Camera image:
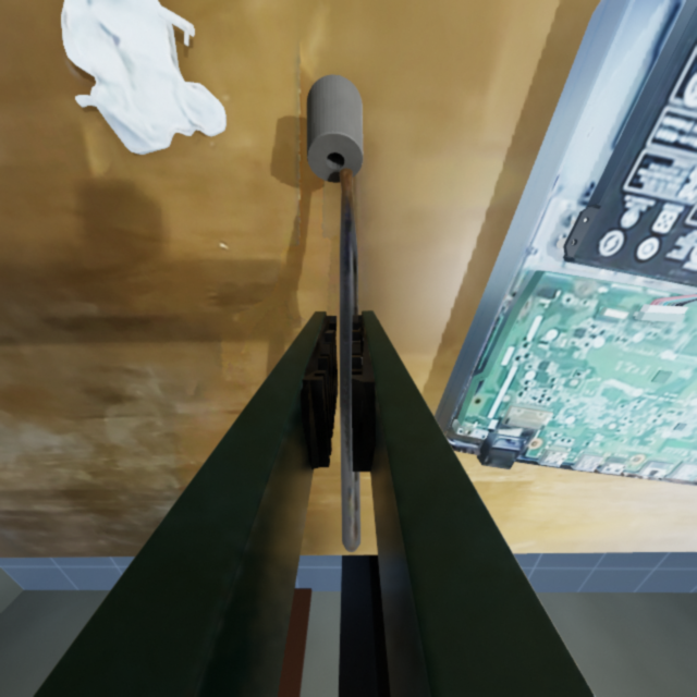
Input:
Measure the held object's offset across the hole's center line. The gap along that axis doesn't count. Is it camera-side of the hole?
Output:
No.
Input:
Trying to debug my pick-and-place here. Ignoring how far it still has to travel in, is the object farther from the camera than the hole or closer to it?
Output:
Farther
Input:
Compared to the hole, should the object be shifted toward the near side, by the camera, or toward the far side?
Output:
Toward the near side, 2.2 mm.
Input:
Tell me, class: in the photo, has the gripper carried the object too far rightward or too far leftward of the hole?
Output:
It has carried it too far rightward.
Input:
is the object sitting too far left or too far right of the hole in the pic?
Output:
too far right
